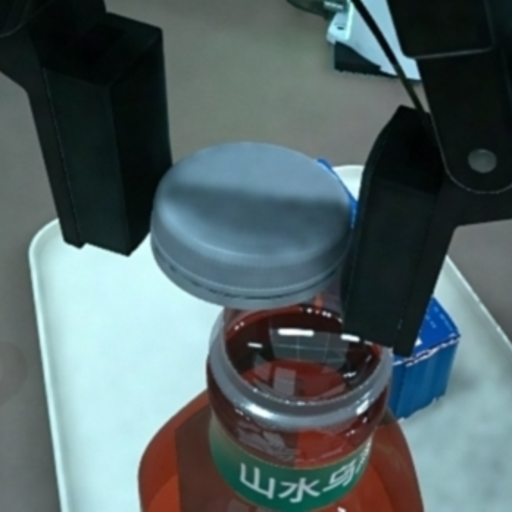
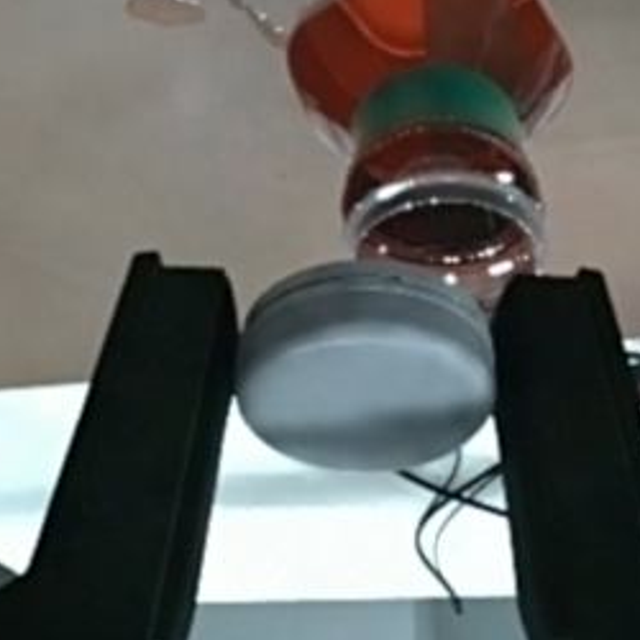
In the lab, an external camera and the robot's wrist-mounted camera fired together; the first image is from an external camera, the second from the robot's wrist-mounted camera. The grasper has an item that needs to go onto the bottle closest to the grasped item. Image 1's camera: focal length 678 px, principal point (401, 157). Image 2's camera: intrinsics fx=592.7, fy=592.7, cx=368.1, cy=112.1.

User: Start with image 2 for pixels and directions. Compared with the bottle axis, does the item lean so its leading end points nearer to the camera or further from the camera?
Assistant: further
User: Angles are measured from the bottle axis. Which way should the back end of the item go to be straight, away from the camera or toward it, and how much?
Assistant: Away from the camera, 3 degrees.
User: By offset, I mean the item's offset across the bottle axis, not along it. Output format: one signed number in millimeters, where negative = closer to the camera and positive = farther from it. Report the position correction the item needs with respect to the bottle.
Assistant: 5
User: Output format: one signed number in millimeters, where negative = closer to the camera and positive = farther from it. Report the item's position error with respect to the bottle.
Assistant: -5
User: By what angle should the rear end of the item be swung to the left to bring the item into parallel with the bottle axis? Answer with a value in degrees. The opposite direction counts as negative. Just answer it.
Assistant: +3
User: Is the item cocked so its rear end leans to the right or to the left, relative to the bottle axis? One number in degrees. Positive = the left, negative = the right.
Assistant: -3
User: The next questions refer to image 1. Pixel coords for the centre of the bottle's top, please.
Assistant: (309, 300)
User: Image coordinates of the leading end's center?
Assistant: (252, 237)
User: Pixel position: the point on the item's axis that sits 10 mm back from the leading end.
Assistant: (257, 200)
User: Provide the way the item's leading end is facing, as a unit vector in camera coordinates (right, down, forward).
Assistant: [-0.22, 0.81, 0.54]
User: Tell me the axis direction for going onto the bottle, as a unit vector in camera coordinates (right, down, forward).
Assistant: [-0.17, 0.79, 0.59]
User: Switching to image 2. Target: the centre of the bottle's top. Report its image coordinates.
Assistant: (447, 311)
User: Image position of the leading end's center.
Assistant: (365, 342)
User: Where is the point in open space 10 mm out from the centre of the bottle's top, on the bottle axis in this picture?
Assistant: (451, 363)
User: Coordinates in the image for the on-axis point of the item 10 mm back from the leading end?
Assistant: (365, 401)
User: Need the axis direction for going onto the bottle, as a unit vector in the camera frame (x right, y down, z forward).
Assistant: [0.04, -0.60, 0.80]
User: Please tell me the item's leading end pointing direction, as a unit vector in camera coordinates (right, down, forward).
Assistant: [0.00, -0.56, 0.83]
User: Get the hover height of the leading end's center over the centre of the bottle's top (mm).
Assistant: 10 mm
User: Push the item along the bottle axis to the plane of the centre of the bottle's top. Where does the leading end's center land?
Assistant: (367, 293)
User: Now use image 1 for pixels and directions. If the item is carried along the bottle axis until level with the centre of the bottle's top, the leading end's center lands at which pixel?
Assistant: (250, 269)
